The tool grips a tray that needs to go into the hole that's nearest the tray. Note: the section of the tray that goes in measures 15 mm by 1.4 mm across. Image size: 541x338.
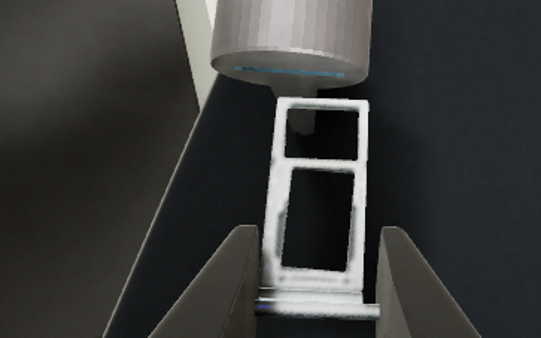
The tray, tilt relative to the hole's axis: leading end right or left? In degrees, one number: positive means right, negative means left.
-1
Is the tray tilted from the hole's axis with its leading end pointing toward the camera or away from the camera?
away
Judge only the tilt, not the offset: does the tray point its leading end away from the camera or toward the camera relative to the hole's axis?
away
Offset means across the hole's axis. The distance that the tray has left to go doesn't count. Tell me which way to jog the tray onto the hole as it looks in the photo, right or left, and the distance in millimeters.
Left, 6 millimeters
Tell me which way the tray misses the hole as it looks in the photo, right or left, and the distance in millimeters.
Right, 6 millimeters
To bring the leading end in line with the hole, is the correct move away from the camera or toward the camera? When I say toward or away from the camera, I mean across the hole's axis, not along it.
away
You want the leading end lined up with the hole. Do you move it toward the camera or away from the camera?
away
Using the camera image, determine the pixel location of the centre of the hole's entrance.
(289,71)
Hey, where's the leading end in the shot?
(323,98)
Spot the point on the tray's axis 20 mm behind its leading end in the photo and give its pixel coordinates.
(316,226)
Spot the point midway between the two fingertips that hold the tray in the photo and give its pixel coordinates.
(318,259)
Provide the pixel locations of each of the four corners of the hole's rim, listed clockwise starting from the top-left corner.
(240,66), (336,73), (336,76), (242,70)
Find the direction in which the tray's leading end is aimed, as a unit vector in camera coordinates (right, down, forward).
[0.02, -0.89, 0.45]
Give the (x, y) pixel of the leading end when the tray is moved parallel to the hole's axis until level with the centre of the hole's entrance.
(325,69)
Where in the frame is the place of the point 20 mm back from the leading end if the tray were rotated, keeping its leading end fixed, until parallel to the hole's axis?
(313,227)
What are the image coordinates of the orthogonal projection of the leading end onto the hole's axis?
(286,100)
